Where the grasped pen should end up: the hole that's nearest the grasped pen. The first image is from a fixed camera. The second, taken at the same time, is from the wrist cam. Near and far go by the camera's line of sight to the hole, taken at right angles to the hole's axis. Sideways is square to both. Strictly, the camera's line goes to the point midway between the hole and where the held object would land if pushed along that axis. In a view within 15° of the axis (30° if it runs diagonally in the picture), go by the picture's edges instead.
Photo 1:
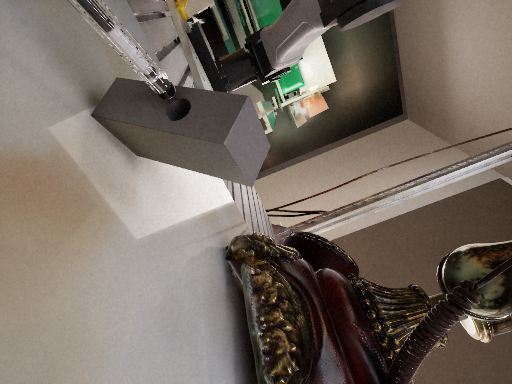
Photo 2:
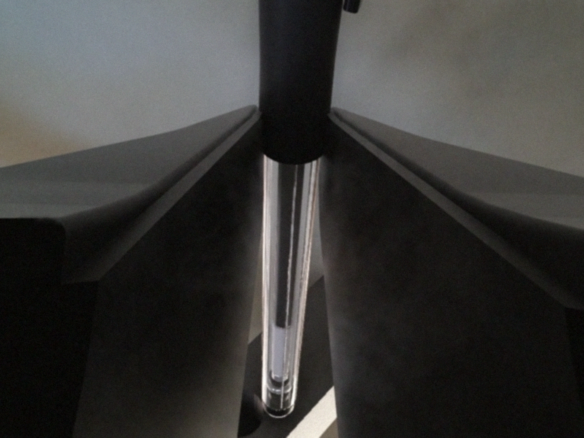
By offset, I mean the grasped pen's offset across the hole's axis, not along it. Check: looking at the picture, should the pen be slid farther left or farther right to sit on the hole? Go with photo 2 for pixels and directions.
Farther left
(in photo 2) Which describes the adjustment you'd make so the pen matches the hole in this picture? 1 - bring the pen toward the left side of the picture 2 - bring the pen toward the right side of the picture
1
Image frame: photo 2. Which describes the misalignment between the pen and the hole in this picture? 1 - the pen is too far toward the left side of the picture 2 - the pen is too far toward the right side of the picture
2
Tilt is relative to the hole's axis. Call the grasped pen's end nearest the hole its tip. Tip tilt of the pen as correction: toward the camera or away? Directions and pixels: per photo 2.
As correction, the tip should be tilted 5° away from the camera.
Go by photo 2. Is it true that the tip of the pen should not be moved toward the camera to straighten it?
Yes
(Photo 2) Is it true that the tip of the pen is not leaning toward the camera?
No
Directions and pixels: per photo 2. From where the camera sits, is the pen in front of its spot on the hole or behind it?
behind
